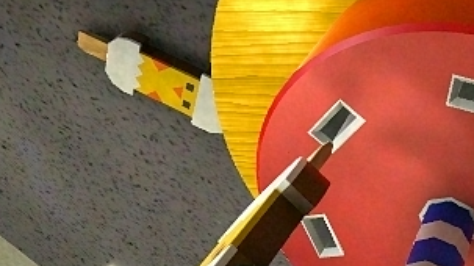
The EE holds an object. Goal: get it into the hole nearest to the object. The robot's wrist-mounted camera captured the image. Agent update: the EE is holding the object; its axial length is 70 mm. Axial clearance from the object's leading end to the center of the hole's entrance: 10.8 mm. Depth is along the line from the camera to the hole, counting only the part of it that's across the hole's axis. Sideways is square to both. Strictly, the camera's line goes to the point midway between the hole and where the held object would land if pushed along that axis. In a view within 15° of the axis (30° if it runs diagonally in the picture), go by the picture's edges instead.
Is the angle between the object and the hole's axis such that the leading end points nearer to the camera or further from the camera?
further
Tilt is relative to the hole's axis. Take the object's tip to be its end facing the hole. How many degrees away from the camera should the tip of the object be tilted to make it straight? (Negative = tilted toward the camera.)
-2°
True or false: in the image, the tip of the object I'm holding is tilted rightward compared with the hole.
True
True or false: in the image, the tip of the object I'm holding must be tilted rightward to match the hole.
False
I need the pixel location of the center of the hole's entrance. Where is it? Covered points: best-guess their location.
(336, 126)
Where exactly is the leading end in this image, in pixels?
(322, 151)
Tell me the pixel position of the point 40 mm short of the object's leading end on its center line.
(240, 255)
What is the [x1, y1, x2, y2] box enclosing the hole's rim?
[313, 104, 359, 148]
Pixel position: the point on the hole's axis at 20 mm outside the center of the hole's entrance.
(306, 174)
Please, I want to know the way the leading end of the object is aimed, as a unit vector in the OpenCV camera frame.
[0.42, -0.46, 0.78]
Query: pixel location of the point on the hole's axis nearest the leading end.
(320, 151)
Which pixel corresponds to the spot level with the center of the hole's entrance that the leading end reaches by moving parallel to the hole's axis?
(337, 127)
